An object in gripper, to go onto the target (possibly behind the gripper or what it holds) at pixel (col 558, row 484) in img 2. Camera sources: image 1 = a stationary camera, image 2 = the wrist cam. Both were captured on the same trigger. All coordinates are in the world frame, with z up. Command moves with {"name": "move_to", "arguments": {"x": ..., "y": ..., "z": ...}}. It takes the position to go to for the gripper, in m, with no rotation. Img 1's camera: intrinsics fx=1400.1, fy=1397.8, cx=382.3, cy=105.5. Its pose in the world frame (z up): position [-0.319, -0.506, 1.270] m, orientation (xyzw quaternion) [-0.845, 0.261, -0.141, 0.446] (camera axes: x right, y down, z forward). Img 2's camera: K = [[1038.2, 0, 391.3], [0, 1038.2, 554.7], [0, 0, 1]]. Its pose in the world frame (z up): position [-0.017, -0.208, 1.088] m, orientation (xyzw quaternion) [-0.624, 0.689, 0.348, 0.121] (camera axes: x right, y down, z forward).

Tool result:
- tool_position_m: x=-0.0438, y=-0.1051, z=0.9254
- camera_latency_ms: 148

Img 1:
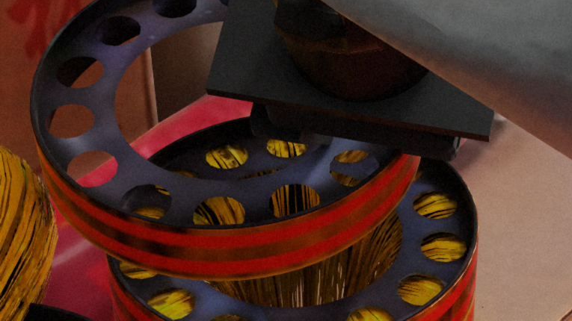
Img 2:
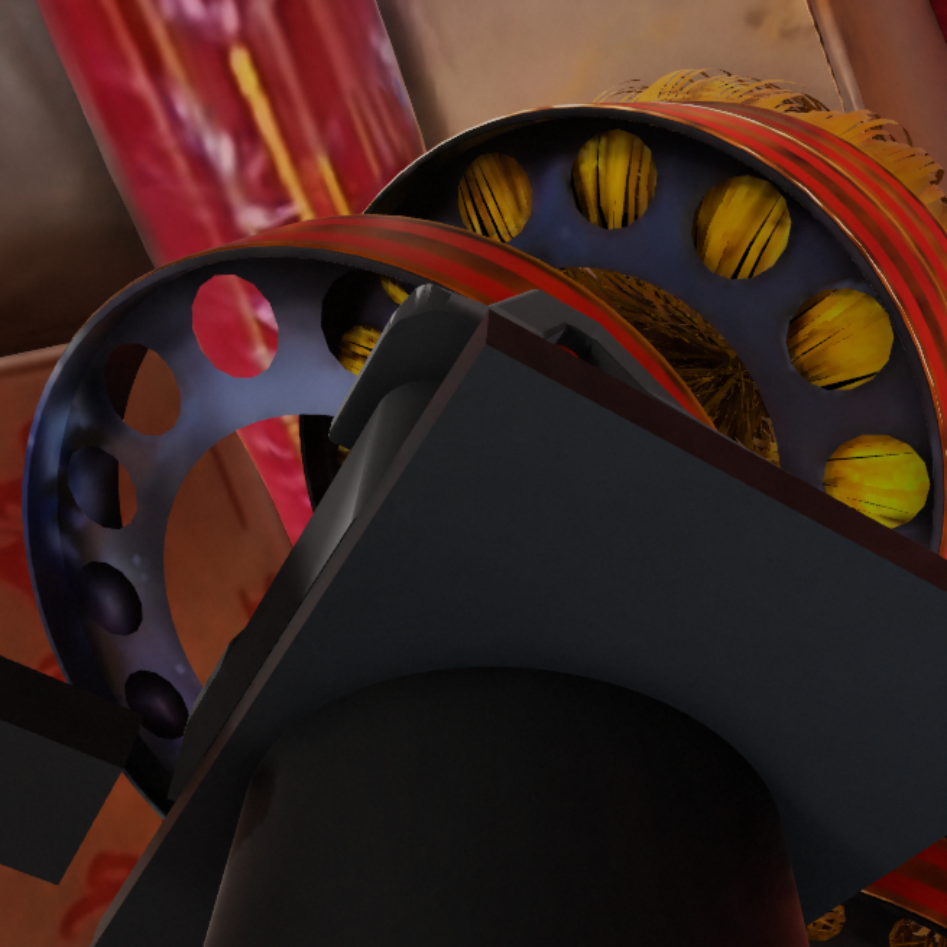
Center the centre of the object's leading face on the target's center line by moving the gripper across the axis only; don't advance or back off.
{"name": "move_to", "arguments": {"x": -0.0301, "y": -0.1300, "z": 0.9254}}
